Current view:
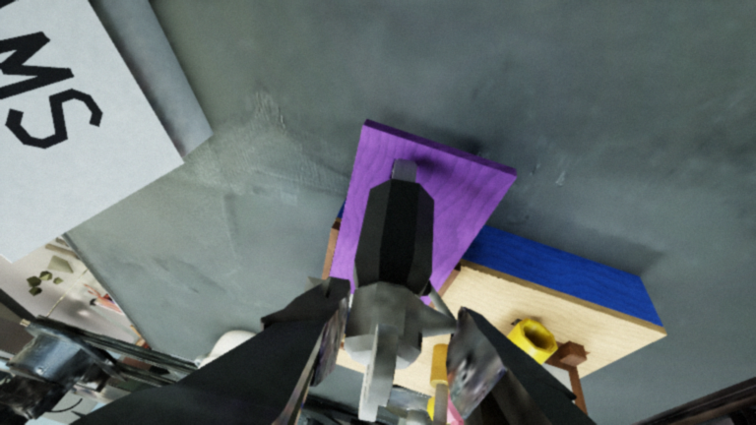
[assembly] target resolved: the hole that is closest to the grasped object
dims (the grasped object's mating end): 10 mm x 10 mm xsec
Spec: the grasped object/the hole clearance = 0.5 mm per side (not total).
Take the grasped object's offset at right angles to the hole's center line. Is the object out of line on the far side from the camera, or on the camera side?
On the camera side, 7.4 mm.
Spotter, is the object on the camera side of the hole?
Yes
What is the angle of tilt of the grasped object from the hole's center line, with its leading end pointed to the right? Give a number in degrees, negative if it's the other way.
-6
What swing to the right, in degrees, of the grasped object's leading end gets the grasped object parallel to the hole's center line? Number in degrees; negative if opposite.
6
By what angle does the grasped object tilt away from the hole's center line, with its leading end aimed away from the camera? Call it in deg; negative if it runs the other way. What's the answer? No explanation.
-6
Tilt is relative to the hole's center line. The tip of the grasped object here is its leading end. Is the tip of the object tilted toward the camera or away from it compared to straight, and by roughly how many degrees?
Toward the camera, 6°
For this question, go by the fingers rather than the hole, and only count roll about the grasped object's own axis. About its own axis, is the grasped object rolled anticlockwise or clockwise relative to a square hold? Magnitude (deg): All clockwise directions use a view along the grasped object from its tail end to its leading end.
7 degrees anticlockwise
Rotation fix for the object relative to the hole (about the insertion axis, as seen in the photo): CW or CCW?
CW
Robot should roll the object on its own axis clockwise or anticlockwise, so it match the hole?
clockwise
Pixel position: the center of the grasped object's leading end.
(405, 165)
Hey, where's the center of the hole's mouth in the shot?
(403, 173)
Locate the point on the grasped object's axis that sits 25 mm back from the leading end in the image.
(399, 204)
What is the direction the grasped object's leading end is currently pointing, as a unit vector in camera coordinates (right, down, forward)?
[0.14, -0.75, 0.65]
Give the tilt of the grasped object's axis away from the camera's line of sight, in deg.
40
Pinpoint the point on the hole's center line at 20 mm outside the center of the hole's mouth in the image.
(395, 198)
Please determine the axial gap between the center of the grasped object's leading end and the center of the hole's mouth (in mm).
3.9
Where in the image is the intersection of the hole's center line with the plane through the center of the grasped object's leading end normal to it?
(401, 177)
